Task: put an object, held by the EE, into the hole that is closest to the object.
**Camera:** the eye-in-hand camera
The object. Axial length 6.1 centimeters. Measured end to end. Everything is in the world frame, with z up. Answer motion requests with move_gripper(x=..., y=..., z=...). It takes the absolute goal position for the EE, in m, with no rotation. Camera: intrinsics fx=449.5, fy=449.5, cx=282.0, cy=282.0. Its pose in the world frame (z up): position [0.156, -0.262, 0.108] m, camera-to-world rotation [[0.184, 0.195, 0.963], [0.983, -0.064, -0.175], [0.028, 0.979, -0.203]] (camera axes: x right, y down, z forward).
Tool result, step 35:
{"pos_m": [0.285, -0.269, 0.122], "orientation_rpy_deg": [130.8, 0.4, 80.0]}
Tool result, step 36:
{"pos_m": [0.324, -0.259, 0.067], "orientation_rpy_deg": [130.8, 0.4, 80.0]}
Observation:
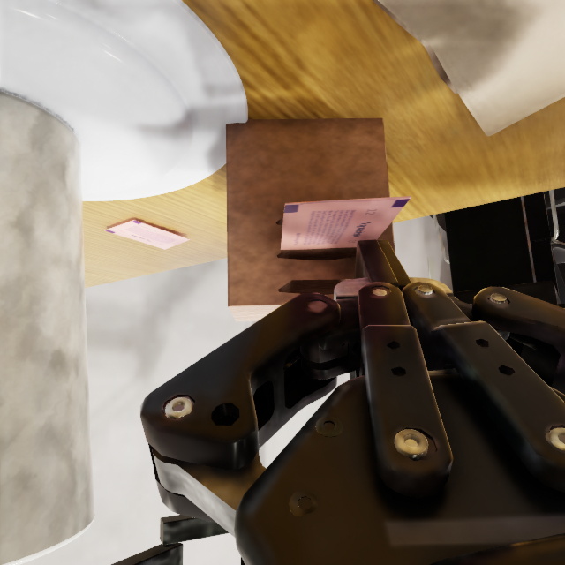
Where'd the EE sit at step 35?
[0.285, -0.269, 0.122]

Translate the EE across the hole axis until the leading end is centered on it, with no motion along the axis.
move_gripper(x=0.324, y=-0.259, z=0.067)

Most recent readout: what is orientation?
[130.8, 0.4, 80.0]
